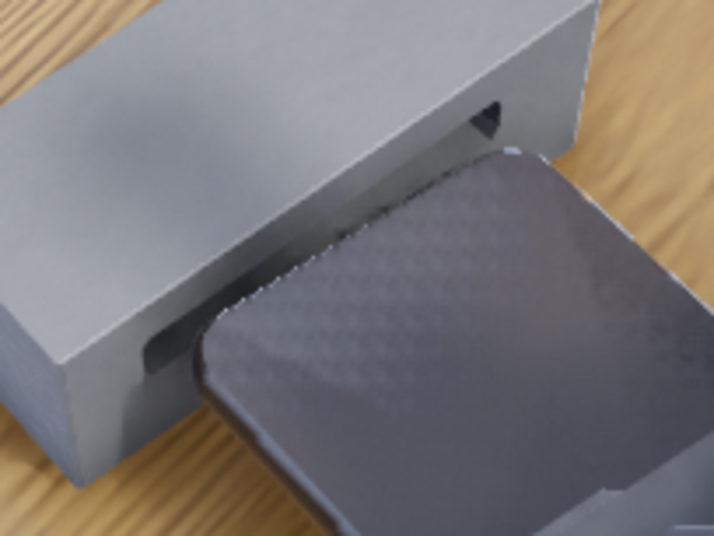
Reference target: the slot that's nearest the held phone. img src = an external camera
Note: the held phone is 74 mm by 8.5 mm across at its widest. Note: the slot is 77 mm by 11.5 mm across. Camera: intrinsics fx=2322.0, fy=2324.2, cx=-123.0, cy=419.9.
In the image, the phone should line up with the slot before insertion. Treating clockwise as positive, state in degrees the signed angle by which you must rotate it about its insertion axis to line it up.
-6.4°

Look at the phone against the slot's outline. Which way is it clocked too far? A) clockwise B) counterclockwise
A

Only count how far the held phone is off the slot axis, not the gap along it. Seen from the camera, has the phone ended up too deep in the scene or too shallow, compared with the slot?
Too shallow

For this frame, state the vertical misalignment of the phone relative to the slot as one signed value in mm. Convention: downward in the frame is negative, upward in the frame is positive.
+1.5 mm

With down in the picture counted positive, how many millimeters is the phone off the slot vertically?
-1.5 mm
